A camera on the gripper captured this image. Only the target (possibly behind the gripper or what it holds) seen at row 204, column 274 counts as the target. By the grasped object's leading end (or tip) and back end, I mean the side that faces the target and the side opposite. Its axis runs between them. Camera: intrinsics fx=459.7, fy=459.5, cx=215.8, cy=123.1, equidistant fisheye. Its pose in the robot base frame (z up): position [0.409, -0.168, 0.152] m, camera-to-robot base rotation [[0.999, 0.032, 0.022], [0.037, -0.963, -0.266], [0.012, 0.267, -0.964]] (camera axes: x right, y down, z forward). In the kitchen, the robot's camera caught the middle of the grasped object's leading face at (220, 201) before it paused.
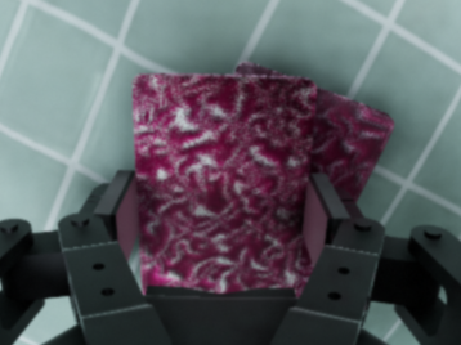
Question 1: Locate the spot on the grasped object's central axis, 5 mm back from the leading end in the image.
(220, 207)

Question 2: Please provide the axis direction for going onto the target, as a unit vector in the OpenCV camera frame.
[-0.01, -0.27, 0.96]

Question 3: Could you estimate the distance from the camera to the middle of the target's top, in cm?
16.5 cm

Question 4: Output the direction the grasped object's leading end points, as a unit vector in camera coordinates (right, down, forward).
[0.01, -0.27, 0.96]

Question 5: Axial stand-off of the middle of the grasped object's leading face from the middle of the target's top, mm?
3 mm

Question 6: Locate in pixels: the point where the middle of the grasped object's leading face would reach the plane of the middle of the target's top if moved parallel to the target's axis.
(220, 197)

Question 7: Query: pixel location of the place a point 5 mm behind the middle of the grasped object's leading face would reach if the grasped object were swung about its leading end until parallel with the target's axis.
(221, 207)

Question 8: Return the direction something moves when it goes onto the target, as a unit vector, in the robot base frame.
[0.00, 0.00, -1.00]

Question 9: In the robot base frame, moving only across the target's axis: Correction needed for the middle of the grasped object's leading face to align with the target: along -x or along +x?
+x

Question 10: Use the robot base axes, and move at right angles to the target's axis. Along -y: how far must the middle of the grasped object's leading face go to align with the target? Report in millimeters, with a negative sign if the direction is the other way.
3

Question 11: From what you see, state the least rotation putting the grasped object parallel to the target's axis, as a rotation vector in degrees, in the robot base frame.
[0, 1, 0]

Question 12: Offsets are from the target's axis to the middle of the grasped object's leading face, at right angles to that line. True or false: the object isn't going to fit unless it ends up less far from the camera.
False

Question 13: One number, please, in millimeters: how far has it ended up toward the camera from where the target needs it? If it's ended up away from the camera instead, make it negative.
+7 mm

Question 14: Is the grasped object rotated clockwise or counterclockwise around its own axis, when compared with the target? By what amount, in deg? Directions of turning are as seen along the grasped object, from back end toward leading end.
counterclockwise, 19 degrees

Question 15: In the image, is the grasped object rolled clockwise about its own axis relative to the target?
no

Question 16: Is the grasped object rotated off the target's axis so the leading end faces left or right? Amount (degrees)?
right, 1 degree
